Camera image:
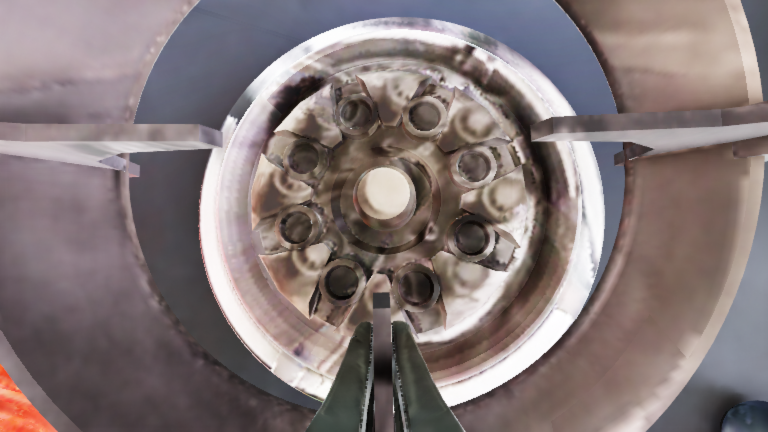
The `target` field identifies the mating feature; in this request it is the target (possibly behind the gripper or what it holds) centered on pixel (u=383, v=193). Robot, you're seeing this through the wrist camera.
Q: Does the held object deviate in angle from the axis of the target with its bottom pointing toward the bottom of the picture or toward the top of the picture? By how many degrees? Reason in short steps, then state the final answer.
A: Bottom at [378, 166]
50 mm back along its center line: [377, 127]
If it were straight, that would be at [363, 111]
The difference has a component of 15.1 px toward the bottom of the picture
At about 3.46 px/mm, that's 15.1 / 3.46 = 4.4 mm
Its top leans asin(4.4 / 50) = 5° that way, so its bottom points toward the top of the picture
Final answer: up, 5°
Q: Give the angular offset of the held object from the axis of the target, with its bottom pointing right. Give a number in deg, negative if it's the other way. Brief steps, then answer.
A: Bottom at [378, 166]
50 mm back along its center line: [377, 127]
If it were straight, that would be at [363, 111]
The difference has a component of 13.4 px right
At about 3.65 px/mm, that's 13.4 / 3.65 = 3.7 mm
Its top leans asin(3.7 / 50) = 4° that way, so its bottom points left
Final answer: -4
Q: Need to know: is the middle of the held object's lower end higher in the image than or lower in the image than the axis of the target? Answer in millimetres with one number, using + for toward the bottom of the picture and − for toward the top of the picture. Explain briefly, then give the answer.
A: Bottom at [378, 166], target at [383, 193]
Gap along the axis ≈ 18.9 mm
Pushed straight on, it lands at [381, 178]
Its miss has a component of 15.1 px toward the top of the picture
Scale that way ≈ 1.97 px/mm
Offset = 15.1 / 1.97 = 7.7 mm
Final answer: -7.7
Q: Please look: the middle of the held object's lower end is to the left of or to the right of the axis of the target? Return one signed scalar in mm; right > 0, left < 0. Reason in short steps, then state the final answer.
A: Bottom at [378, 166], target at [383, 193]
Gap along the axis ≈ 18.9 mm
Pushed straight on, it lands at [381, 178]
Its miss has a component of 1.3 px left
Scale that way ≈ 2.01 px/mm
Offset = 1.3 / 2.01 = 0.6 mm
Final answer: -0.6
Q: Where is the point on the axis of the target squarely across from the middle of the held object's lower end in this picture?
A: [380, 183]
